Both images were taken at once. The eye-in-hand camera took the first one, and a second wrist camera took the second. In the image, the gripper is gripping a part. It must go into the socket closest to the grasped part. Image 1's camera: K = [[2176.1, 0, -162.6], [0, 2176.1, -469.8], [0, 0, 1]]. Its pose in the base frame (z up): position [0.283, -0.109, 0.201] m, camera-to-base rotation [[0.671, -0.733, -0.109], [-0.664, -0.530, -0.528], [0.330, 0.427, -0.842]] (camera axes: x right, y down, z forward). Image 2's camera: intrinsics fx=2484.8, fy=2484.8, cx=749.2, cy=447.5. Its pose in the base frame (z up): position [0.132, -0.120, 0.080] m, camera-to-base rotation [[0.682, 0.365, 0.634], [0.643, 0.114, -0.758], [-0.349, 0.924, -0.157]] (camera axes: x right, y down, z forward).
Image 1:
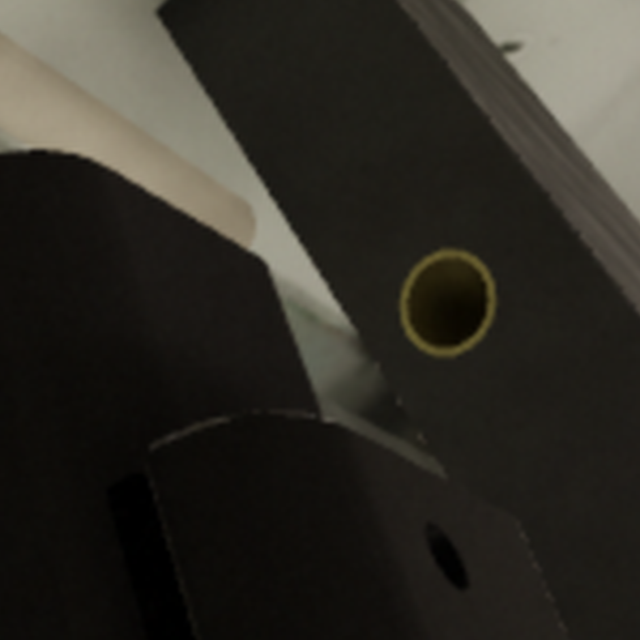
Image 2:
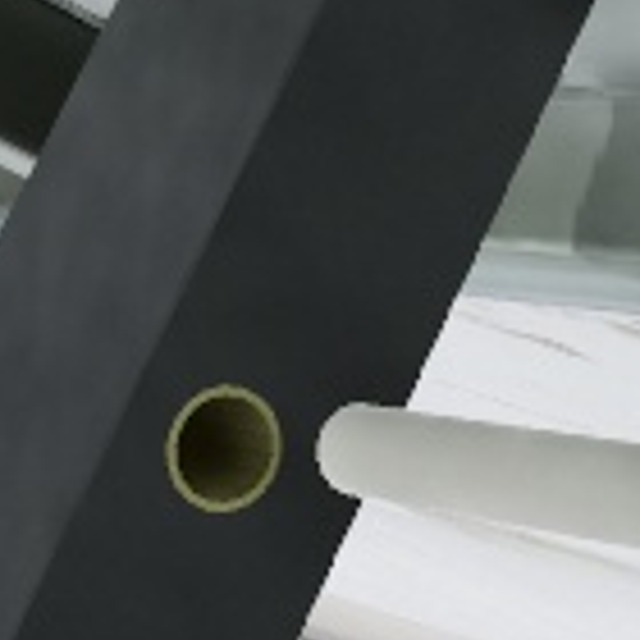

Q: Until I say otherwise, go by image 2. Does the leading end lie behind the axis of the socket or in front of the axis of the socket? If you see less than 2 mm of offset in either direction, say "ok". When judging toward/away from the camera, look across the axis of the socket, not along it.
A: in front
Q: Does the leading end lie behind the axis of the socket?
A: no
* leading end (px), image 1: (229, 233)
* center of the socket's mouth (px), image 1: (447, 302)
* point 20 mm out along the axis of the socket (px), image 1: (345, 234)
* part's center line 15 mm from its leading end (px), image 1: (139, 173)
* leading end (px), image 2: (352, 448)
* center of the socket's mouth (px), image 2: (224, 449)
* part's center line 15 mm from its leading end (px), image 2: (462, 466)
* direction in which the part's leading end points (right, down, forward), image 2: [-0.66, -0.09, 0.75]
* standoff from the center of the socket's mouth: 31 mm
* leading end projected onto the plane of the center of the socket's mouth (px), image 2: (166, 407)
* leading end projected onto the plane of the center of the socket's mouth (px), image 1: (395, 338)
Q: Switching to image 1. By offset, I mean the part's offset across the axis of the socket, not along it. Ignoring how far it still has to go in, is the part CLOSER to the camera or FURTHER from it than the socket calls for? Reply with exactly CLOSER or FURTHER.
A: FURTHER
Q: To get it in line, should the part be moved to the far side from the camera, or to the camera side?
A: To the camera side, 3 mm.
